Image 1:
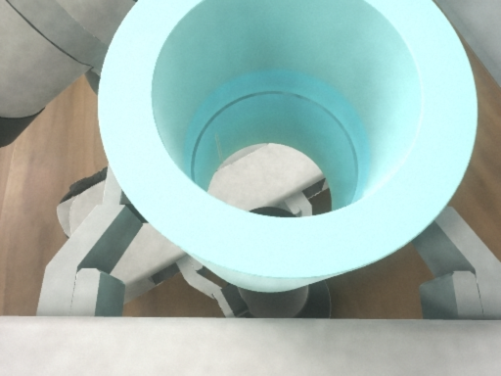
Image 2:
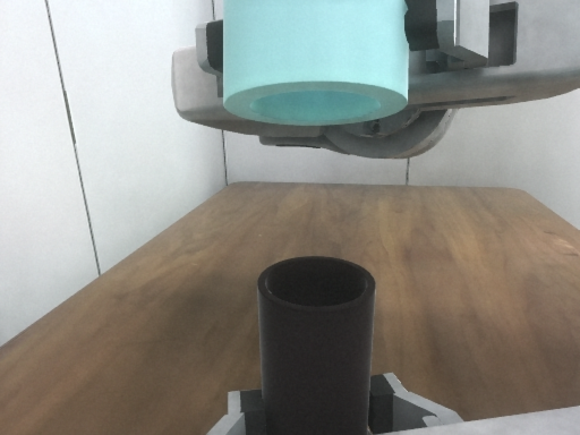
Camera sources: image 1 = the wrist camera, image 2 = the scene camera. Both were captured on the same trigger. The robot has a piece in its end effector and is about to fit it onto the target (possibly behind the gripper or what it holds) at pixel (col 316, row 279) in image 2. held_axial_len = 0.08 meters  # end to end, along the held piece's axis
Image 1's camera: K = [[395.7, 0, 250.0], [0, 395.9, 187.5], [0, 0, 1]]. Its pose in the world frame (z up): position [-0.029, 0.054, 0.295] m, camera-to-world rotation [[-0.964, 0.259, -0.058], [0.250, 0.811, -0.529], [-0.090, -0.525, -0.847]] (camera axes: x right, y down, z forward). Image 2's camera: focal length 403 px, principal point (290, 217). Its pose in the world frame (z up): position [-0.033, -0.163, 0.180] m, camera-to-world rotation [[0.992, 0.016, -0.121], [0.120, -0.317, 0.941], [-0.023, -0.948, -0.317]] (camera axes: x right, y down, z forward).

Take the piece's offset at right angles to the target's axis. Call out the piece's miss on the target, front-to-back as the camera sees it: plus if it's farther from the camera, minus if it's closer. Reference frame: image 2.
+11 mm
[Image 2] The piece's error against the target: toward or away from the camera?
Away
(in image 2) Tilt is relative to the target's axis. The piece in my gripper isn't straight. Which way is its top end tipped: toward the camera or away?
Away from the camera.
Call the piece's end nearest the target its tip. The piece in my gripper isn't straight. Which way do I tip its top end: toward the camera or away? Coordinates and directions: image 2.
Toward the camera.
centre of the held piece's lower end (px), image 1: (268, 201)
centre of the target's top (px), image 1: (267, 244)
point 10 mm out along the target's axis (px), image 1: (265, 236)
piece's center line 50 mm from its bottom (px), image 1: (276, 150)
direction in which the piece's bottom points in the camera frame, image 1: [0.01, 0.28, 0.96]
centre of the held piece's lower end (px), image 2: (314, 108)
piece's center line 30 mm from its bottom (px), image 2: (314, 22)
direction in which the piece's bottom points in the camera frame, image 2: [0.00, 1.00, 0.04]
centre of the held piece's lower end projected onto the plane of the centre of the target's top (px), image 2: (314, 266)
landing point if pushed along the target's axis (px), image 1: (275, 263)
